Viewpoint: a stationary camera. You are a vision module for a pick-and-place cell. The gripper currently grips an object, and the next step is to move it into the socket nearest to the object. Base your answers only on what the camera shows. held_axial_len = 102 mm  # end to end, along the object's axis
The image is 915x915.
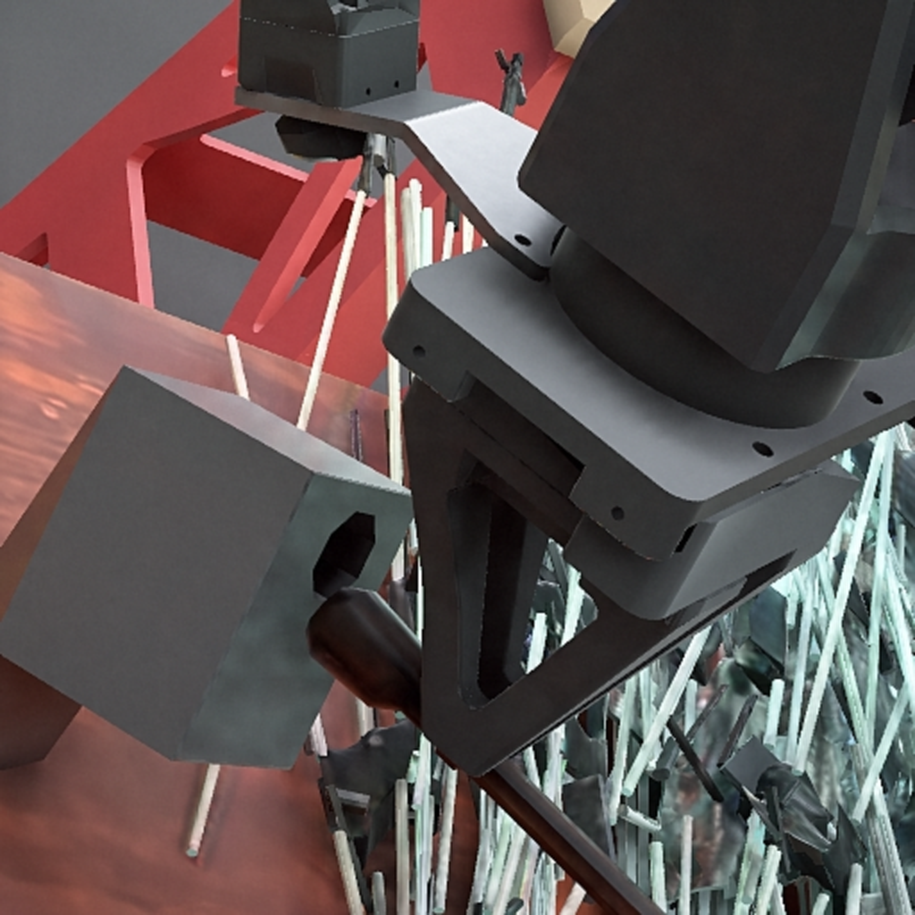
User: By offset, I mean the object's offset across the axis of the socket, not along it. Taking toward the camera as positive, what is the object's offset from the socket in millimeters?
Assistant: 8.9 mm

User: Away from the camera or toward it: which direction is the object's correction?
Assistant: Away from the camera.

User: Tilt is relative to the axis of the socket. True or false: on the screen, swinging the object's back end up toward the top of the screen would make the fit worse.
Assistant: False

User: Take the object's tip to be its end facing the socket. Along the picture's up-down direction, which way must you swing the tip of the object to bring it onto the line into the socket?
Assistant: Downward

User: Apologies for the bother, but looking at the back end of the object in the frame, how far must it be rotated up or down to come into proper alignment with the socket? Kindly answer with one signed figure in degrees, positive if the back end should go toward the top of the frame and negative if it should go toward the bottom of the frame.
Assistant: +14.0°

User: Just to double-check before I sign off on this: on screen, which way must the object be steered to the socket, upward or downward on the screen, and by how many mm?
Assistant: Upward, 10.4 mm

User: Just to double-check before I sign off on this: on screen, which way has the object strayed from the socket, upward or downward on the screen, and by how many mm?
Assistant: Downward, 10.4 mm

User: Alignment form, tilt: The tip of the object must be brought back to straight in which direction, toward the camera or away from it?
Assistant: The tip must be brought back 10.8° away from the camera.
